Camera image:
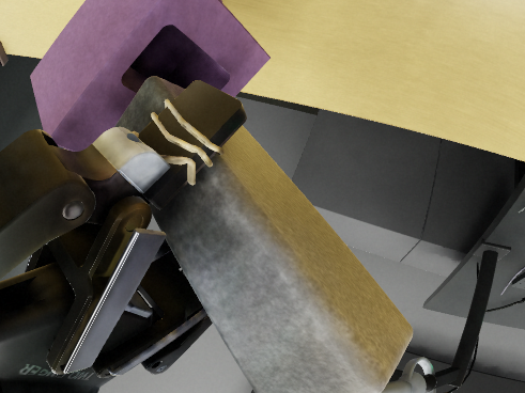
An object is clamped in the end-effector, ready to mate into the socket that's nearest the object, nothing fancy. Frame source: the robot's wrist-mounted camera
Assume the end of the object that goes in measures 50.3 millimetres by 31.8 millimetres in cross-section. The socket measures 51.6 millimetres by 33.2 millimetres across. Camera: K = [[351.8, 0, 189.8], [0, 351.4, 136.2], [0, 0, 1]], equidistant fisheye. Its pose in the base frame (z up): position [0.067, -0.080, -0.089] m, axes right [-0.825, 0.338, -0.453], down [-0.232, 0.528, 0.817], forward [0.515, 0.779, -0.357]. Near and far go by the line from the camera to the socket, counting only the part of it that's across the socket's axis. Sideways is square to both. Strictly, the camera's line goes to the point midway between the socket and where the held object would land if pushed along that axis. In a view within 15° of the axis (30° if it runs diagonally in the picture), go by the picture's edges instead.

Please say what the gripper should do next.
Turn the object 8 deg clockwise, as seen from its rear end. Shift the object 14.4 mm right and 2.7 mm towards the camera. Then push it straight in.
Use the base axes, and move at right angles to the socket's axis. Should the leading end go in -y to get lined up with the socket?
Yes
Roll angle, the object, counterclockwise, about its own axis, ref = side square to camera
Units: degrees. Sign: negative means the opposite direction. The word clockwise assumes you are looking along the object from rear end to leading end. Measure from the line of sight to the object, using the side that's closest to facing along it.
26
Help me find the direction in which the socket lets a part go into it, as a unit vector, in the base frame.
[0.85, 0.01, -0.52]
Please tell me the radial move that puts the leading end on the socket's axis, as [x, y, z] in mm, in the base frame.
[-7.3, -4.1, -12.0]
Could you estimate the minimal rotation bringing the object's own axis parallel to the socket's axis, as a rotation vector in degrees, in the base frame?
[0, -1, -1]
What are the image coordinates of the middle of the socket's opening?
[180, 78]
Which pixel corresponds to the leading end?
[171, 118]
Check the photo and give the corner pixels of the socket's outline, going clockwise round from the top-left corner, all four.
[168, 20], [233, 76], [189, 124], [116, 81]
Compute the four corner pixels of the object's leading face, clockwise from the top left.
[148, 72], [225, 107], [189, 153], [109, 130]
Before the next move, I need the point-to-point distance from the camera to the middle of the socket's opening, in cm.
16.1 cm
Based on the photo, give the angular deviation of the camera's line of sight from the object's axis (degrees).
46 deg
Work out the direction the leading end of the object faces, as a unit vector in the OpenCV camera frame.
[-0.45, -0.62, 0.64]
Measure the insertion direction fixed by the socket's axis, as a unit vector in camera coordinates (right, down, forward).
[-0.47, -0.62, 0.63]
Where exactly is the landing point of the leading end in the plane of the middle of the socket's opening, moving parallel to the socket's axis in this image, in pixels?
[158, 101]
